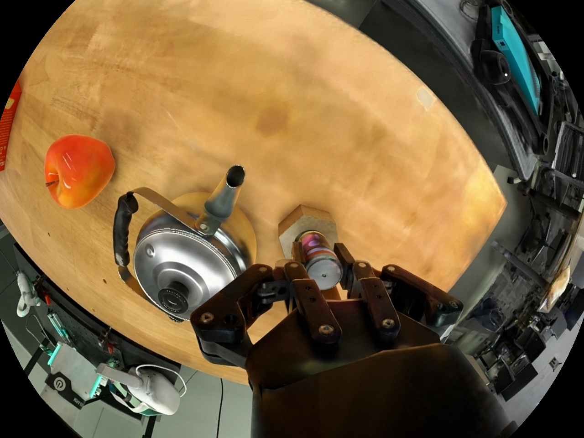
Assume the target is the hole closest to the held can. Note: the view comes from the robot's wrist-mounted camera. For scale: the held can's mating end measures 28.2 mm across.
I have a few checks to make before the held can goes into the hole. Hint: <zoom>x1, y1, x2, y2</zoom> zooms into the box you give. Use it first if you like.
<zoom>260, 210, 360, 310</zoom>
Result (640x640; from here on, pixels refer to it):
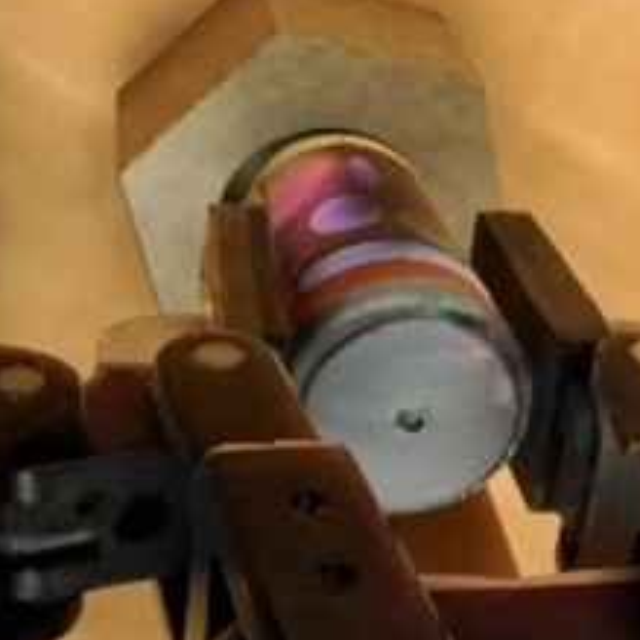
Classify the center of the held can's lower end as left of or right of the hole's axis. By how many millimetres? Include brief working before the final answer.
Leading end at (333, 220), hole at (322, 221)
Gap along the axis ≈ 1.2 mm
Pushed straight in, it lands at (332, 215)
Its miss has a component of 11.4 px right
Scale that way ≈ 6.92 px/mm
Offset = 11.4 / 6.92 = 1.6 mm
=> 1.6 mm right
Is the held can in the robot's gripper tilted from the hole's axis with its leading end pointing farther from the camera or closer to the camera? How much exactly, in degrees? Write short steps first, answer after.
Leading end at (333, 220)
50 mm back along its center line: (385, 395)
If it were straight, that would be at (396, 436)
The difference has a component of 40.4 px closer to the camera
At about 6.85 px/mm, that's 40.4 / 6.85 = 5.9 mm
Its rear end leans asin(5.9 / 50) = 7° that way, so its leading end points farther from the camera
=> 7 degrees farther
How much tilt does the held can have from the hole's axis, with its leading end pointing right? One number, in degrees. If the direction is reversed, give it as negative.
0
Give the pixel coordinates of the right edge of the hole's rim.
(424, 191)
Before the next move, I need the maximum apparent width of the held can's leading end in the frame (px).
190
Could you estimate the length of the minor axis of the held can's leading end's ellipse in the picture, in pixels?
173
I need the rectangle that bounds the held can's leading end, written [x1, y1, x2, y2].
[239, 131, 427, 304]
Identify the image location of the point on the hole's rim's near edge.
(295, 130)
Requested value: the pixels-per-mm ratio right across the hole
6.9
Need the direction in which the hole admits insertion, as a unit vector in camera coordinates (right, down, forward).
[-0.06, -0.39, 0.92]
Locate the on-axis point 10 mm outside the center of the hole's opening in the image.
(332, 257)
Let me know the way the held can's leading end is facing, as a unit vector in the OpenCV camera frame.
[-0.03, -0.28, 0.96]
